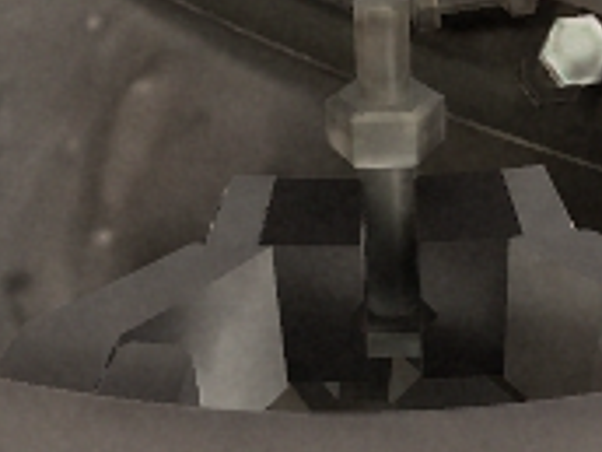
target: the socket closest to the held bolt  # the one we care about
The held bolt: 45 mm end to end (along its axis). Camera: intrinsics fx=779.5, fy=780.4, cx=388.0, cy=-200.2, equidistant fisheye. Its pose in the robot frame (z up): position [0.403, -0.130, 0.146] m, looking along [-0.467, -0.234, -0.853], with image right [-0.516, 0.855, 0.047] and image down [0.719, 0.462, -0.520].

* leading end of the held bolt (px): (393, 331)
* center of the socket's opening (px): (366, 371)
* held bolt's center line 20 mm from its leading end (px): (388, 203)
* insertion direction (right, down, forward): [-0.07, 1.00, -0.06]
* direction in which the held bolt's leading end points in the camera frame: [0.03, 1.00, 0.07]
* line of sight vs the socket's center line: 51°
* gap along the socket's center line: 4 mm
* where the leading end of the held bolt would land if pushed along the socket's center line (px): (390, 357)
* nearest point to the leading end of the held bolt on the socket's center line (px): (368, 345)
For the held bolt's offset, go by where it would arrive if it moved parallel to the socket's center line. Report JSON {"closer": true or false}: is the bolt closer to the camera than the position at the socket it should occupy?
{"closer": false}
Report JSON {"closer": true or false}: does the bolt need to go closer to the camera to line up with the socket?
{"closer": true}
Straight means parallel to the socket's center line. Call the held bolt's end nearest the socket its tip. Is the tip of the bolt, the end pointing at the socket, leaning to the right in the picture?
Yes
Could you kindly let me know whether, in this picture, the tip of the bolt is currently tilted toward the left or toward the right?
The tip is tilted toward the right.
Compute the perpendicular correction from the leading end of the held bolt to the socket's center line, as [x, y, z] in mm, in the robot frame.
[2.8, -1.9, 2.9]
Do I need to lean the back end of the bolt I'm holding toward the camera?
No.
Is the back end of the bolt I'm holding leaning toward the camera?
Yes.
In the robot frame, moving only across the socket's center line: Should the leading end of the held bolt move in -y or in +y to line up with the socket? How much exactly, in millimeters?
2 mm -y
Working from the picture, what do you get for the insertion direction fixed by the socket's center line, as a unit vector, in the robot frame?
[0.78, 0.41, -0.47]
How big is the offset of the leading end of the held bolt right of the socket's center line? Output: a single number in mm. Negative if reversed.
3
